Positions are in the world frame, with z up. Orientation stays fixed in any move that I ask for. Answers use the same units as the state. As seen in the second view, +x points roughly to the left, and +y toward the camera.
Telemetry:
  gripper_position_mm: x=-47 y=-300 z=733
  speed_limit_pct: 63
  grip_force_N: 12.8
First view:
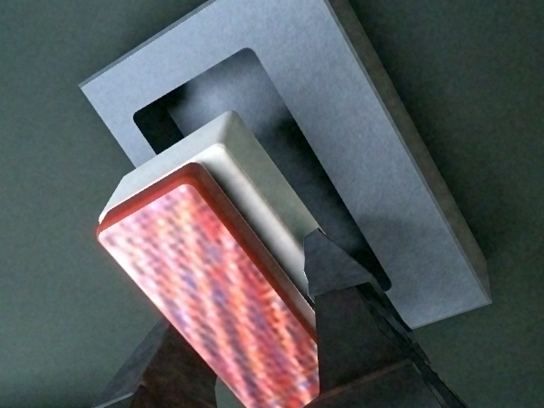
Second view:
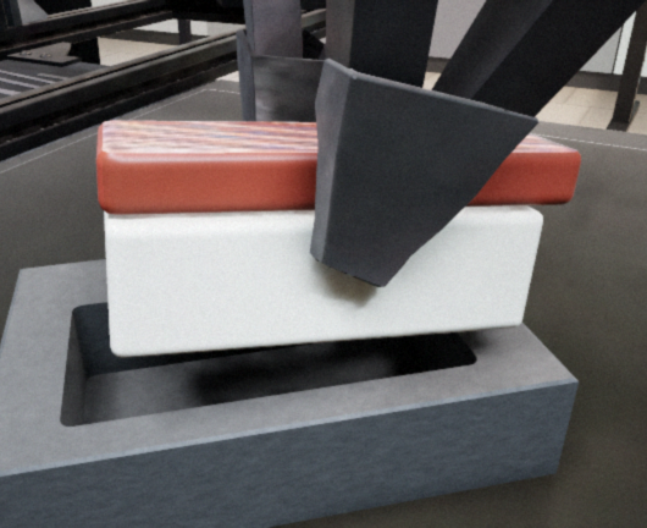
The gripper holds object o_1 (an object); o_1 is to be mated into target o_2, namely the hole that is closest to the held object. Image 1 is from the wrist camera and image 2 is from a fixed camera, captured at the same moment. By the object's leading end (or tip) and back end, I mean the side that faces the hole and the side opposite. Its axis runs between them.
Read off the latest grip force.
12.8 N

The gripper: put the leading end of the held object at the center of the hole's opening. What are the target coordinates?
x=-39 y=-304 z=724

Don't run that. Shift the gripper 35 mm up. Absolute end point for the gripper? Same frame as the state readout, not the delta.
x=-47 y=-300 z=768
